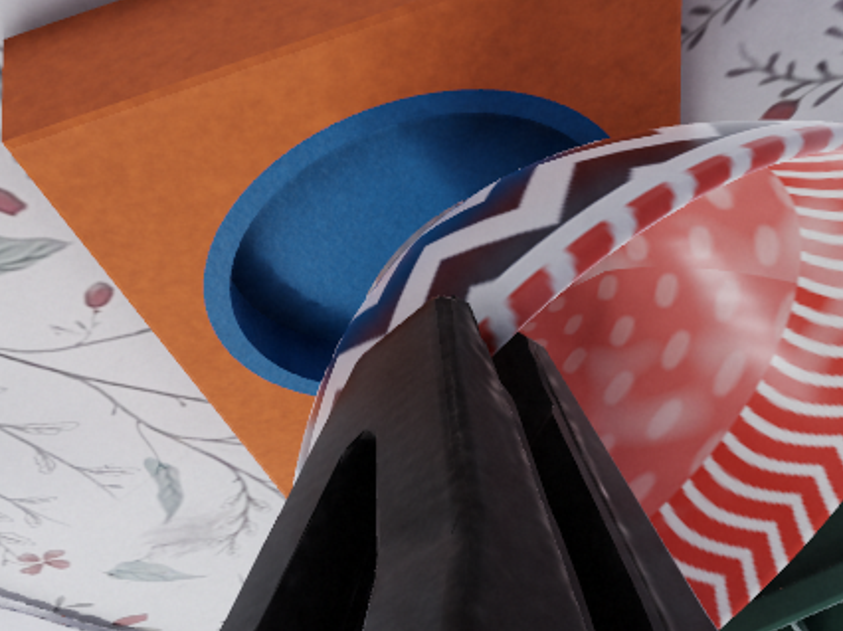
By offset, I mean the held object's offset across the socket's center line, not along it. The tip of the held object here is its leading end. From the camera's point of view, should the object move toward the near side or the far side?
Toward the far side.

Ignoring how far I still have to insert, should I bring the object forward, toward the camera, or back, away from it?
I should bring it back.

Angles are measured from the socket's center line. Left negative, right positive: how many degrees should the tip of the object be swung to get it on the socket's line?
18°

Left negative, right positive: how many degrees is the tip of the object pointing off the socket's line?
-18°

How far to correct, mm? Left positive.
5.3 mm

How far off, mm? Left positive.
-5.3 mm

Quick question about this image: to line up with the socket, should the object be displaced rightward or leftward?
It should be displaced leftward.

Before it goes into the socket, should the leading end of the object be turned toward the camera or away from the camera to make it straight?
toward

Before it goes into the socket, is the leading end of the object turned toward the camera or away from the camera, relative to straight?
away

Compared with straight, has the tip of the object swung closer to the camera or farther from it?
farther
